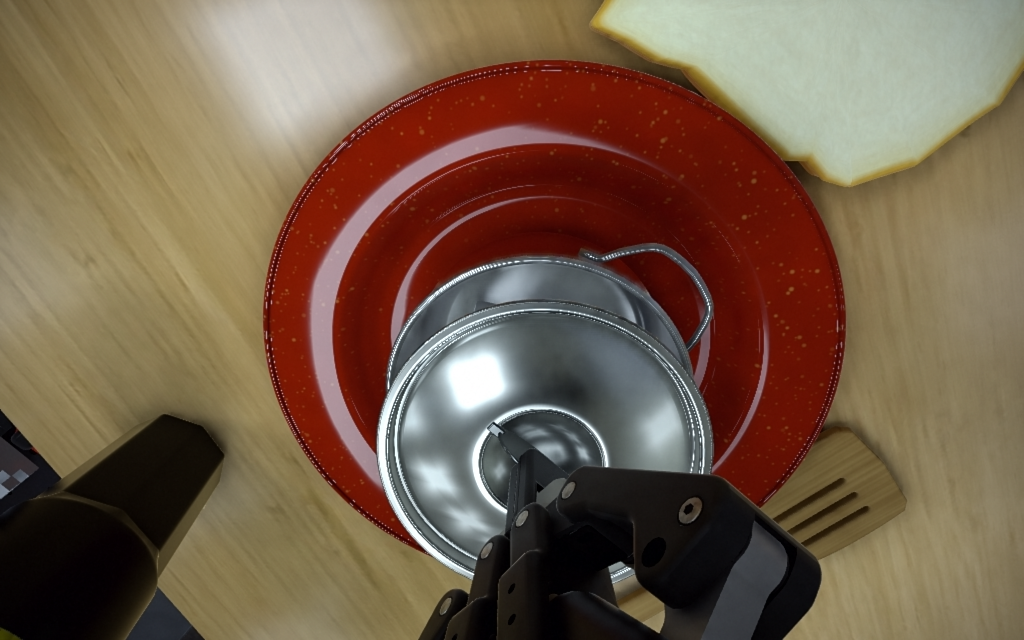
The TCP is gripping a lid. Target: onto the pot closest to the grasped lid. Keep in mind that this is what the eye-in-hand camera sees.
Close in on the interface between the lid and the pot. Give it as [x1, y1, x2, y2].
[330, 100, 870, 640]
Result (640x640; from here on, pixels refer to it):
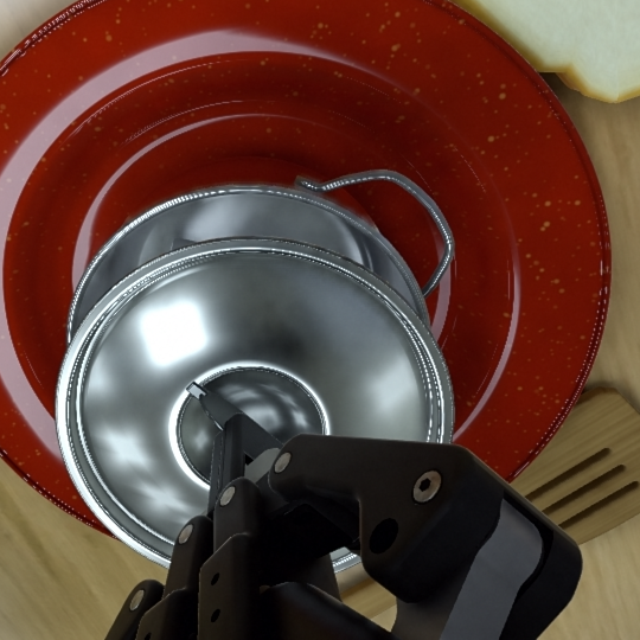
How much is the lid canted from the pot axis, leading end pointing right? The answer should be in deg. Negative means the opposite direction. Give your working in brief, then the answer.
Leading end at x=251, y=418
10 mm back along its center line: x=251, y=435
If it were straight, that would be at x=251, y=438
The difference has a component of 0.0 px left
At about 3.32 px/mm, that's 0.0 / 3.32 = 0.0 mm
Its back end leans asin(0.0 / 10) = 0° that way
Answer: 0
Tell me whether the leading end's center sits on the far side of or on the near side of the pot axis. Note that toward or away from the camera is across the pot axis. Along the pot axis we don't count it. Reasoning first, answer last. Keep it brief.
Leading end at x=251, y=418, pot at x=245, y=361
Gap along the axis ≈ 16.5 mm
Pushed straight on, it lands at x=251, y=388
Its miss has a component of 26.7 px to the far side
Scale that way ≈ 2.54 px/mm
Offset = 26.7 / 2.54 = 10.5 mm
Answer: Far side
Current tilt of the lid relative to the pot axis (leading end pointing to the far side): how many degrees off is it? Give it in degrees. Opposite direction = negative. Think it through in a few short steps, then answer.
If it were straight, the lid would be seen about 37° from end-on
It's seen about 31° from end-on
Its back end leans 37 - 31 = 6° to the near side, so its leading end points to the far side
Answer: 6
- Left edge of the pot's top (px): x=64, y=356
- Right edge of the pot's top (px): x=432, y=366
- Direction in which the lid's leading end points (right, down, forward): [0.05, -0.31, 0.95]
